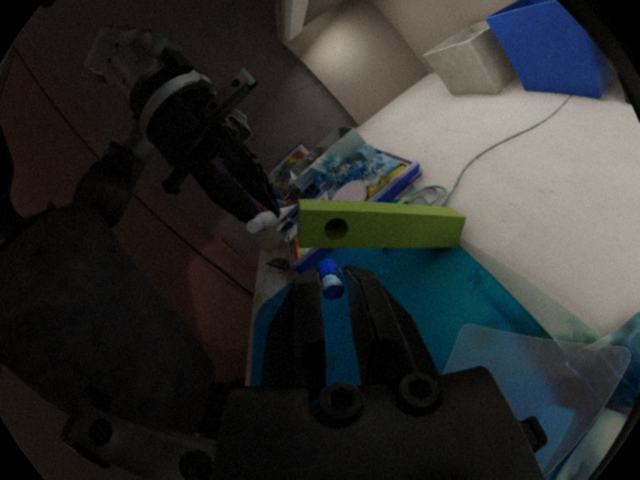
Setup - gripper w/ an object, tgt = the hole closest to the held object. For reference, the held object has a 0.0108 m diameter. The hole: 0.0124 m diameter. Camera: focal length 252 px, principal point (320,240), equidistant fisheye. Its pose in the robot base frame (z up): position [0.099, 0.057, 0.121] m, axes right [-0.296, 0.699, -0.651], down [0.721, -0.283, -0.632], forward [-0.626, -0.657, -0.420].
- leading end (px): (327,268)
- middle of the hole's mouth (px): (336,229)
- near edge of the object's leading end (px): (323,258)
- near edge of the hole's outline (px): (332,218)
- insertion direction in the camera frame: [-0.14, -0.44, 0.88]
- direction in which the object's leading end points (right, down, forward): [-0.10, -0.41, 0.91]
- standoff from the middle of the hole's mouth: 19 mm
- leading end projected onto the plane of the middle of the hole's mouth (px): (321,248)

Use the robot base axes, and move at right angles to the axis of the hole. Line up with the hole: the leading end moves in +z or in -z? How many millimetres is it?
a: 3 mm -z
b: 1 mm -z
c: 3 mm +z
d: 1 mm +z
c

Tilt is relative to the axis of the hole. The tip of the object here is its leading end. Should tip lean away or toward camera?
toward

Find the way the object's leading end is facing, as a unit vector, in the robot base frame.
[-0.83, -0.55, -0.06]

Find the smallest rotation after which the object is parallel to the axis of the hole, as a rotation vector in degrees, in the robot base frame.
[-2, 3, 0]

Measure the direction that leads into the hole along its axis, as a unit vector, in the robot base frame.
[-0.83, -0.55, 0.00]

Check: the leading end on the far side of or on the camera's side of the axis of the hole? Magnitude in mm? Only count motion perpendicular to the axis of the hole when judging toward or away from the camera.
far side, 8 mm

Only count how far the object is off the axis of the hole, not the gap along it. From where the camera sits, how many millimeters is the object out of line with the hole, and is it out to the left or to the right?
11 mm, to the left
